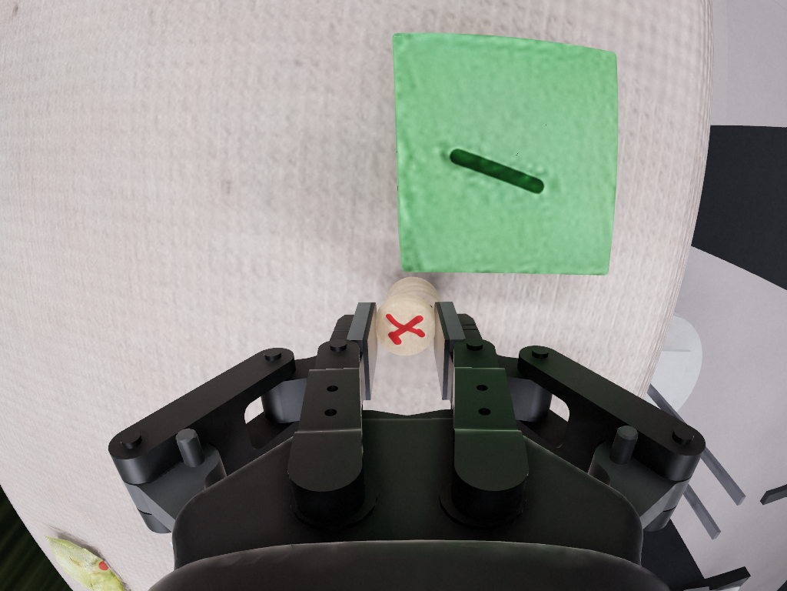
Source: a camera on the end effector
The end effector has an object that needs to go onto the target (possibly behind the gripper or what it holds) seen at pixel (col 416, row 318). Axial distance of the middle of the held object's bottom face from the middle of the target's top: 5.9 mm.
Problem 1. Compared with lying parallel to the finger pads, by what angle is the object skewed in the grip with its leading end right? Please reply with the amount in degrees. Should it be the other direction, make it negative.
0
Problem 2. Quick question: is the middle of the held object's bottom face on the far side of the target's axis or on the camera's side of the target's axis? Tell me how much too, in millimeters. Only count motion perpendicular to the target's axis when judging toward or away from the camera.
Camera's side, 1.9 mm
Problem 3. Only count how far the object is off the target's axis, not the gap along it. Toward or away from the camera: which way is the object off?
Toward the camera
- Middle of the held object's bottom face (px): (405, 319)
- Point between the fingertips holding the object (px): (406, 332)
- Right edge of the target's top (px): (443, 316)
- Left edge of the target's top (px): (388, 319)
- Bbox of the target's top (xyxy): [388, 291, 443, 342]
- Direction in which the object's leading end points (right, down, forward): [0.02, -0.33, 0.94]
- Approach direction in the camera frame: [0.02, -0.34, 0.94]
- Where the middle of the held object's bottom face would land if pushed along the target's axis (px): (405, 314)
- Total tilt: 1°
